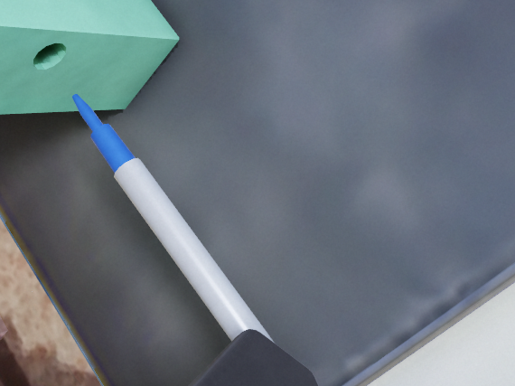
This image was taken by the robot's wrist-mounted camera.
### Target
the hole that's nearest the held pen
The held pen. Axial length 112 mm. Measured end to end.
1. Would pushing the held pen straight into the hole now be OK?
Not yet. Shift the held pen 1.2 mm to the far side. Then guide it straight in.
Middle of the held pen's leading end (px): (74, 95)
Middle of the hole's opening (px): (49, 56)
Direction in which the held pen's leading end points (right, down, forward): [-0.58, -0.77, 0.25]
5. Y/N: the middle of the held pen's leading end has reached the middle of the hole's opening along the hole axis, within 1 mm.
No
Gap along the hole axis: 10.7 mm
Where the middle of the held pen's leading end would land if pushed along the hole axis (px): (46, 54)
